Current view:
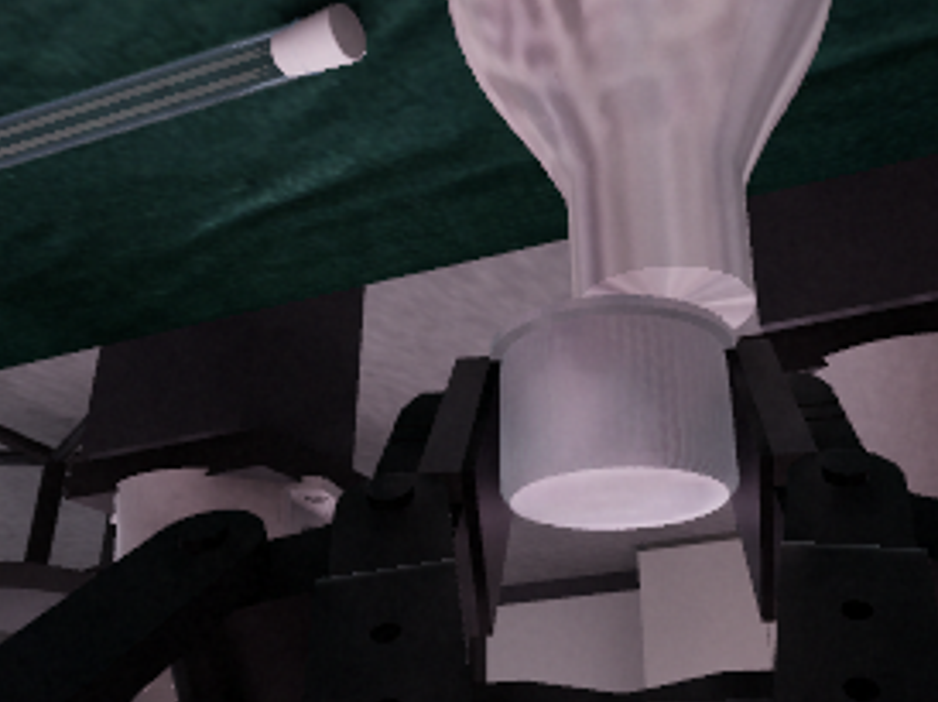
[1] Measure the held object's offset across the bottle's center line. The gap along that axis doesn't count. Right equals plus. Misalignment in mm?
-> -7.8 mm
